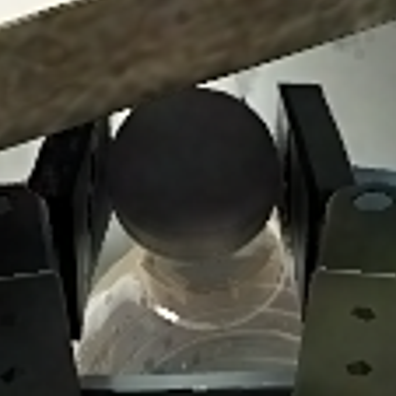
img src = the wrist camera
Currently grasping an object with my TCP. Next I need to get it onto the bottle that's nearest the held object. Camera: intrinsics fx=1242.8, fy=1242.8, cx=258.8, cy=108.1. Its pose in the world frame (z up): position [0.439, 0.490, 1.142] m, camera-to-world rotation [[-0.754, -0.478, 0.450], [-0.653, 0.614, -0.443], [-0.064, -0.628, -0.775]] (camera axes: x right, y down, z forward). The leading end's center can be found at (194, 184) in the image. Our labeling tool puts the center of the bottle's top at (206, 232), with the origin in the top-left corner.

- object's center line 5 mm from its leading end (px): (193, 171)
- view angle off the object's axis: 22°
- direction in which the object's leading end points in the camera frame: [-0.03, 0.43, 0.90]
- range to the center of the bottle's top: 20.2 cm
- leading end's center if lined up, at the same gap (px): (200, 197)
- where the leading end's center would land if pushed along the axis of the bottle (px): (200, 218)
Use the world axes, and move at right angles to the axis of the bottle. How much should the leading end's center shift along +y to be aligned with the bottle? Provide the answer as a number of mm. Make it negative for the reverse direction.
1.3
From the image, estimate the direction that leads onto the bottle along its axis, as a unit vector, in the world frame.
[0.00, 0.00, -1.00]
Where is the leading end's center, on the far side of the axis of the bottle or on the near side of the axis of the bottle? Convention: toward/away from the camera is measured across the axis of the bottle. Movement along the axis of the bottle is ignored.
far side
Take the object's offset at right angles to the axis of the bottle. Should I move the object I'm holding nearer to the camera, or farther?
I should move it nearer.
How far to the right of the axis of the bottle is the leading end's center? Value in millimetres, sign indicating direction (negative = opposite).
-0.6
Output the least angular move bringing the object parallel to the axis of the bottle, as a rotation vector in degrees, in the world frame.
[7, 13, 0]
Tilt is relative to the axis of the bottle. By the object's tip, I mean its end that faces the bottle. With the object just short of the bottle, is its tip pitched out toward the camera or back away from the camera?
Back away from the camera
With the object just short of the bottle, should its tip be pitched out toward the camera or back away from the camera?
Out toward the camera
